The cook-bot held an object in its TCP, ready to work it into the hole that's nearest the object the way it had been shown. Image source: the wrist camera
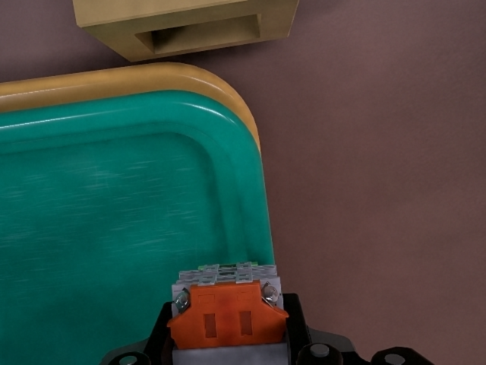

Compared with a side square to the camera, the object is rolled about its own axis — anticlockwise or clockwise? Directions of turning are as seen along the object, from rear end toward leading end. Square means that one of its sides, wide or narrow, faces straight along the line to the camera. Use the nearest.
Anticlockwise
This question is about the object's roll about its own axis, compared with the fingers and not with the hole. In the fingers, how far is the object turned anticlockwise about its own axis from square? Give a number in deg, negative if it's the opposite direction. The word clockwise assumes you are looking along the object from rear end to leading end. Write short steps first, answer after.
Across its leading end, its midline runs from x=175, y=275 to x=277, y=267
Square in the fingers, that would run from x=175, y=274 to x=277, y=268
So it's rolled about 1° clockwise
Answer: -1
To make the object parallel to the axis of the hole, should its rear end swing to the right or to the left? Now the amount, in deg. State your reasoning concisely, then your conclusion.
Leading end at x=226, y=271
30 mm back along its center line: x=232, y=353
If it were straight, that would be at x=239, y=352
The difference has a component of 6.3 px to the left
At about 2.79 px/mm, that's 6.3 / 2.79 = 2.3 mm
Its rear end leans asin(2.3 / 30) = 4° that way, so its leading end points to the right
Answer: Right, 4 degrees
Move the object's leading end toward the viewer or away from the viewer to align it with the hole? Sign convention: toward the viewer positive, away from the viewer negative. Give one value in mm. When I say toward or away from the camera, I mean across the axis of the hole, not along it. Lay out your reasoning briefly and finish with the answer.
Leading end at x=226, y=271, hole at x=202, y=36
Gap along the axis ≈ 82.3 mm
Pushed straight in, it lands at x=190, y=36
Its miss has a component of 1.3 px toward the viewer
Scale that way ≈ 0.79 px/mm
Offset = 1.3 / 0.79 = 1.6 mm
Answer: -1.6
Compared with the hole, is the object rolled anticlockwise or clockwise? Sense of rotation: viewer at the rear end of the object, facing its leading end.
Clockwise
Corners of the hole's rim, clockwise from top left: x=132, y=33, x=261, y=13, x=260, y=37, x=154, y=54
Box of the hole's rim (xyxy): [132, 13, 261, 54]
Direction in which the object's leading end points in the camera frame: [-0.07, -1.00, -0.06]
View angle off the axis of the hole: 75 degrees
